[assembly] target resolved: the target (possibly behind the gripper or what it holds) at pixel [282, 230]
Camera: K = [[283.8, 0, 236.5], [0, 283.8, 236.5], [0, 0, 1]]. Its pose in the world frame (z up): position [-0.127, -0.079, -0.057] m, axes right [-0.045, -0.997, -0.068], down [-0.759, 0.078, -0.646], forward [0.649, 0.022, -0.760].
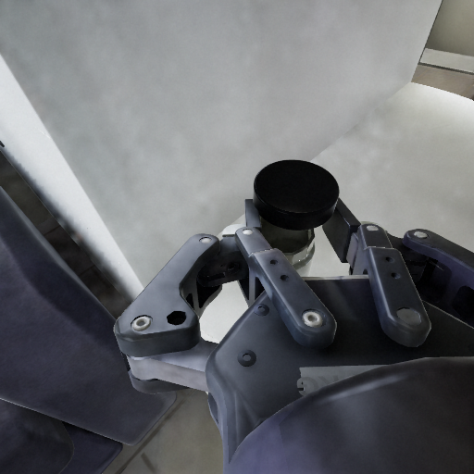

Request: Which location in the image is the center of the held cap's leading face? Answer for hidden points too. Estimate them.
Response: [293, 200]
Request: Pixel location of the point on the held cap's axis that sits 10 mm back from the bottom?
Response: [295, 186]
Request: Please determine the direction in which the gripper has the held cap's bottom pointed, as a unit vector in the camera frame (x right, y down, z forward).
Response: [0.02, 0.64, 0.77]
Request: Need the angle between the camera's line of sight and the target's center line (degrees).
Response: 41.7°
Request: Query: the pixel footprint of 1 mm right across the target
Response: 1.7
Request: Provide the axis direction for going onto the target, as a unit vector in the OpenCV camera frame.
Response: [0.07, 0.65, 0.76]
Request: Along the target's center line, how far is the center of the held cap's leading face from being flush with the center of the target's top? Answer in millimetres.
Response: 21.3 mm
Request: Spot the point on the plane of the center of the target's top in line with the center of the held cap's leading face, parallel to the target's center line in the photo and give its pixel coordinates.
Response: [290, 226]
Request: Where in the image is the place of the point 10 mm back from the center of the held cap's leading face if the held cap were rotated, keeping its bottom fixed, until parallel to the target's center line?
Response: [294, 186]
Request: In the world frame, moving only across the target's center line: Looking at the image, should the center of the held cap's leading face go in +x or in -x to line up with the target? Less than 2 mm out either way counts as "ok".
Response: -x
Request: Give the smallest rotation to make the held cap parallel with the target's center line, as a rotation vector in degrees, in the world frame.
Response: [-3, 1, 0]
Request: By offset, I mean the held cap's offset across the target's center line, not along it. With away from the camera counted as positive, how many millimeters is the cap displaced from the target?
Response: 4.2 mm
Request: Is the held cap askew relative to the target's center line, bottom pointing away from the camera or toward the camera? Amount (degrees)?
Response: 0.0°
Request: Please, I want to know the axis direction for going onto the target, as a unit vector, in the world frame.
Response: [0.00, 0.00, -1.00]
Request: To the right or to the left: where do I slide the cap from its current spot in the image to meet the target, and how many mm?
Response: To the left, 4.7 mm
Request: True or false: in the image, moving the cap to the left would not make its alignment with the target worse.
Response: True
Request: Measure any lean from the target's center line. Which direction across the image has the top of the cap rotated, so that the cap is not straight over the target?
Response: Right
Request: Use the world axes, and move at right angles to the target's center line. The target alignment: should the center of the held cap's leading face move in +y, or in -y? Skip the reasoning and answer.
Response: +y
